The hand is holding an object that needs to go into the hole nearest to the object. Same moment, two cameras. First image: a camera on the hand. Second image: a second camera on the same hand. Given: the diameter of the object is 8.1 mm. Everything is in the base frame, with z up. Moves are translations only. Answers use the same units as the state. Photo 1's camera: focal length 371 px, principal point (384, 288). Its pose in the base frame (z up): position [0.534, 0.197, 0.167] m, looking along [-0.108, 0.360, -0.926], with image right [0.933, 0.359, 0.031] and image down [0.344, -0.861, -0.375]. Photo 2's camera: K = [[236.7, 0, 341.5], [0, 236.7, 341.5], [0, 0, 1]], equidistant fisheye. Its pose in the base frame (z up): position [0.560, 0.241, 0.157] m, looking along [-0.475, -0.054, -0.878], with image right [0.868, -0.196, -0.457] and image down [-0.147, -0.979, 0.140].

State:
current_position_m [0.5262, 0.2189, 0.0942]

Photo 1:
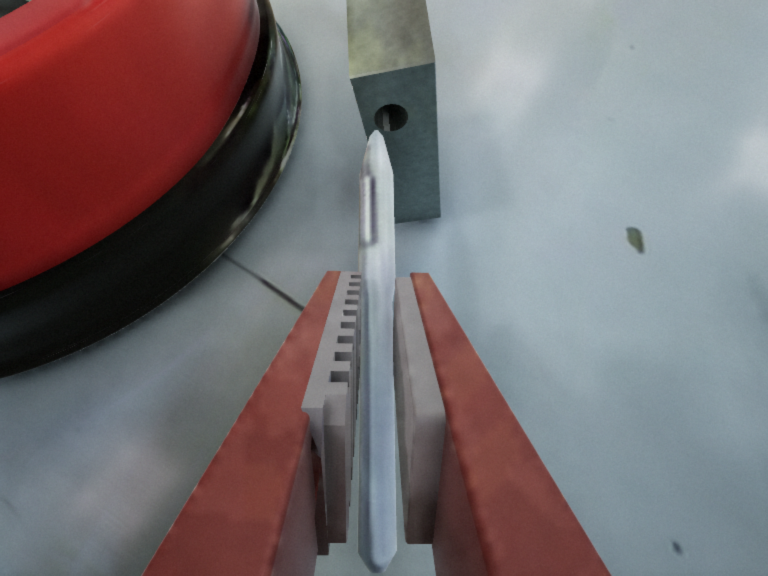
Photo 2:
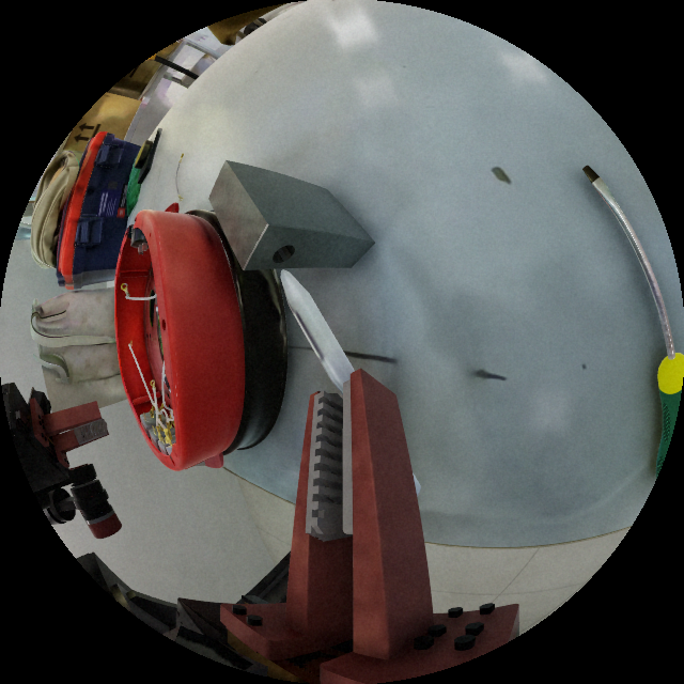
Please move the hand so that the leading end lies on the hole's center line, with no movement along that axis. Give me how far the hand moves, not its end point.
[0.0037, 0.0017, 0.0002]
